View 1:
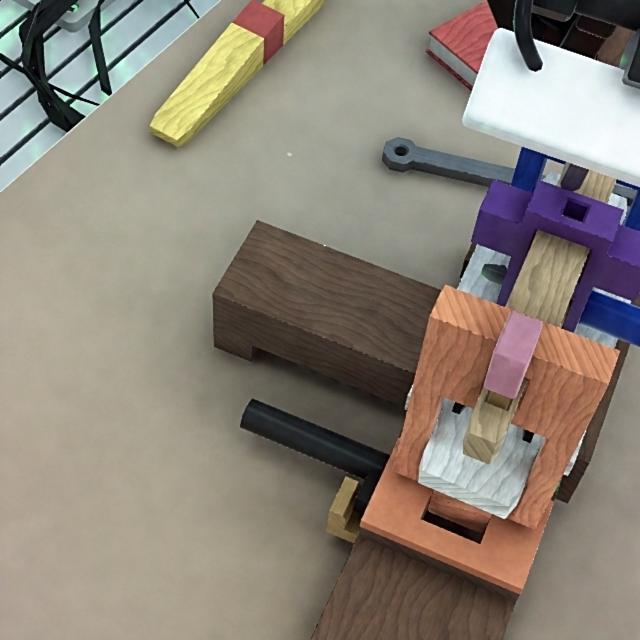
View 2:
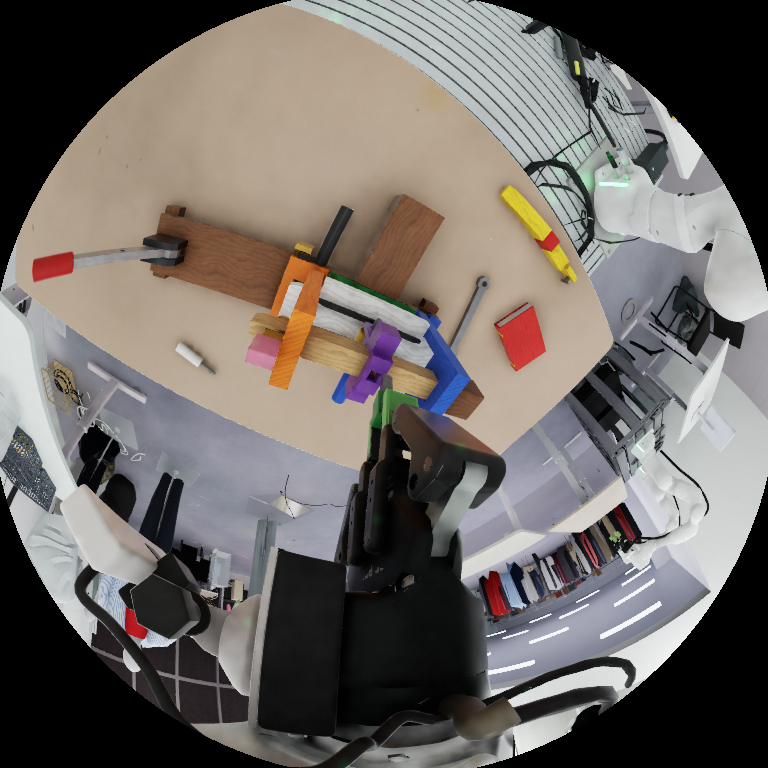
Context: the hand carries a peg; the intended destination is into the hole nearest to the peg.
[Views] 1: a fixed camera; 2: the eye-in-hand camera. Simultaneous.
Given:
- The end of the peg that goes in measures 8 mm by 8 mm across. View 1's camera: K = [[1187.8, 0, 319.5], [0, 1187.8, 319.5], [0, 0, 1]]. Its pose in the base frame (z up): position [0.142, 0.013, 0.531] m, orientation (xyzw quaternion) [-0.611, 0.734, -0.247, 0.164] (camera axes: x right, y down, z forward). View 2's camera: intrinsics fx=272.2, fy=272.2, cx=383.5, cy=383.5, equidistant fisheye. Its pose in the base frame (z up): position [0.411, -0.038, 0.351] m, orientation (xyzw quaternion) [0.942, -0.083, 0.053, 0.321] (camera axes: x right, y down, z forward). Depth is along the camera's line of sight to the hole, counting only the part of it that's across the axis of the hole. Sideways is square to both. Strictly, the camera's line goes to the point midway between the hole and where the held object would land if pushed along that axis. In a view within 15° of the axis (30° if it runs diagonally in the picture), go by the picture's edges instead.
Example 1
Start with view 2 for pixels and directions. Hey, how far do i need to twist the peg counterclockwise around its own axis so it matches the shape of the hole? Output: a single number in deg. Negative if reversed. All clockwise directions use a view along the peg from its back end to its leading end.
-11
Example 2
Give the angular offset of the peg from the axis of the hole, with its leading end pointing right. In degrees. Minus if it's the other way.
9
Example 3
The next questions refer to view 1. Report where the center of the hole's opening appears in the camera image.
[575, 209]
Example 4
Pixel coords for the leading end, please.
[568, 185]
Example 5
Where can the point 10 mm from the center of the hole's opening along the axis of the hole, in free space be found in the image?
[581, 193]
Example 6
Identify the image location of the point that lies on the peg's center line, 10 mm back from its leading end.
[574, 171]
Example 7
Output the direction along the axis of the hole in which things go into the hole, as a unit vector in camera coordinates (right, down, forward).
[-0.06, 0.56, 0.82]
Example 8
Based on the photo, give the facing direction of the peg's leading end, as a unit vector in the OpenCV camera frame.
[-0.08, 0.43, 0.90]
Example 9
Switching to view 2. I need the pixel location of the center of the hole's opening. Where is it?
[373, 376]
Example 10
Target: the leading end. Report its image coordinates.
[386, 376]
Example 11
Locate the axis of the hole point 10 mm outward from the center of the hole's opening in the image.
[375, 384]
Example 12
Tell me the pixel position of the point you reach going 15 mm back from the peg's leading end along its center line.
[386, 388]
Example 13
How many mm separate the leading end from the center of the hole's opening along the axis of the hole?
3.6 mm
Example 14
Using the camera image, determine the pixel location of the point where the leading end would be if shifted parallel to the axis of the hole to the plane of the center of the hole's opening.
[385, 374]
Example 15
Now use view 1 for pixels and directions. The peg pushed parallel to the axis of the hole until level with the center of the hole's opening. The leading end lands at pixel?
[565, 191]
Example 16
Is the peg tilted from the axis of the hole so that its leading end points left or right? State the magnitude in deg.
left, 4 deg
